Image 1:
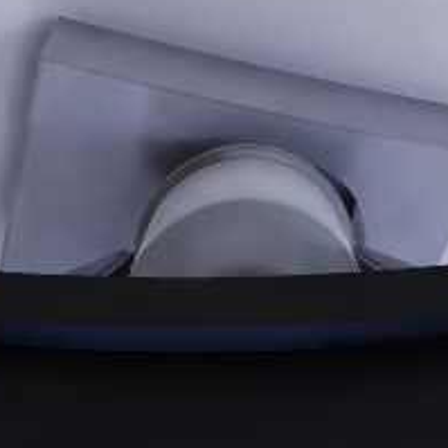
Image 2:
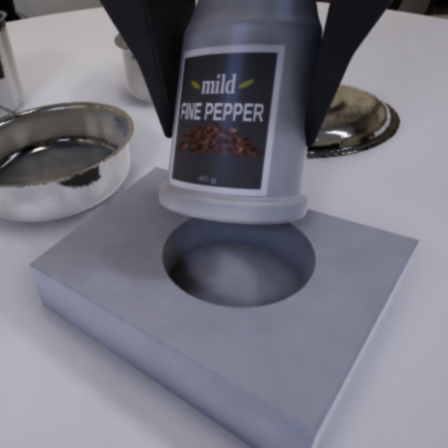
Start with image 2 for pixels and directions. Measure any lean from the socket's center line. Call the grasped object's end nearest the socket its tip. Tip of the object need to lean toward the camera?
No
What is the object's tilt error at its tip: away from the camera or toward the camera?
The tip is off by 24.1° toward the camera.
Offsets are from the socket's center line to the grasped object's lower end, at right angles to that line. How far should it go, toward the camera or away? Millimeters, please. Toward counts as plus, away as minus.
+8 mm
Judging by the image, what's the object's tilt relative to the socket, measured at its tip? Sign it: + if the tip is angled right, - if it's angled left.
-4.5°
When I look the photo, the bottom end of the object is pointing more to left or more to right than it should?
left
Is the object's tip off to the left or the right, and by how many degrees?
The left, 4.5°
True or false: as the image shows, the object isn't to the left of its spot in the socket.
False
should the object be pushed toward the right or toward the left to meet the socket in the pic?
toward the right
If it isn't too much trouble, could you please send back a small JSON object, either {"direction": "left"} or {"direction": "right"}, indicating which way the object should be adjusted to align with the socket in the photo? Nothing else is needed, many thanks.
{"direction": "right"}
